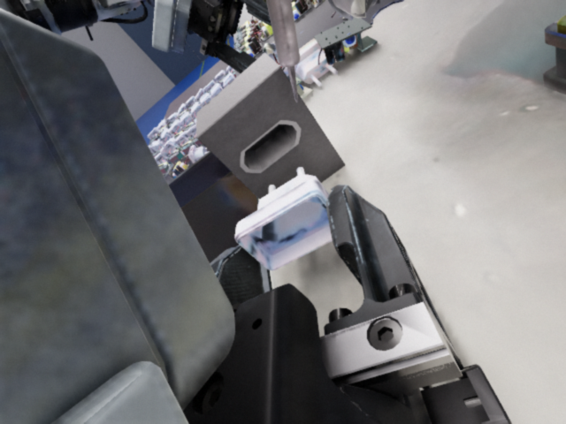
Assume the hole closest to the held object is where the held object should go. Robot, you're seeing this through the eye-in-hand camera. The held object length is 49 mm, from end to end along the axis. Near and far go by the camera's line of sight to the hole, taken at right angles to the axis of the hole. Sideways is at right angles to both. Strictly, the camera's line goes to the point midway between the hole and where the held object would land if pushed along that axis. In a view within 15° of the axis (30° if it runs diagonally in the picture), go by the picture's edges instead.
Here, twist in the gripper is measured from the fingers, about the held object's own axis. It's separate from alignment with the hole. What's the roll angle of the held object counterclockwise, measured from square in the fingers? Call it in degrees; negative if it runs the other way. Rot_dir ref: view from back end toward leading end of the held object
+1
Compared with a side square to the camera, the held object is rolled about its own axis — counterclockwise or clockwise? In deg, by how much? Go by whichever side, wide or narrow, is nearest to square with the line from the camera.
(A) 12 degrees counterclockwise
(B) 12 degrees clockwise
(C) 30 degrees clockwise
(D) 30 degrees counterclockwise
D
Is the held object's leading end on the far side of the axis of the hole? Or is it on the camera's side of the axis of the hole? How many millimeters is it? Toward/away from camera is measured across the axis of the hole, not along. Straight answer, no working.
far side, 9 mm
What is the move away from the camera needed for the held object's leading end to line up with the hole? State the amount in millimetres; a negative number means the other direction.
-9
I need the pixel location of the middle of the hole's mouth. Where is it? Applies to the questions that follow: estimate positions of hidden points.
(270, 147)
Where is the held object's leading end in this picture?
(285, 177)
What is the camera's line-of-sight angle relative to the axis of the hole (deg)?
26 degrees
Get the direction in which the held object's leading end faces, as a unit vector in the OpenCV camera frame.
[-0.05, -0.61, 0.79]
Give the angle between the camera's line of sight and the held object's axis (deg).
31 degrees
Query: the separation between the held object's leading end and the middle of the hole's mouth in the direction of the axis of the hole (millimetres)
24 mm
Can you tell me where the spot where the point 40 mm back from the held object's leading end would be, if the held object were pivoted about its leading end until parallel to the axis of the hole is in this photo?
(306, 220)
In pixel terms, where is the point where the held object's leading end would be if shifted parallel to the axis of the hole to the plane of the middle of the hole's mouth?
(277, 158)
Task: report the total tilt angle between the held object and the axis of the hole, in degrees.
10 degrees
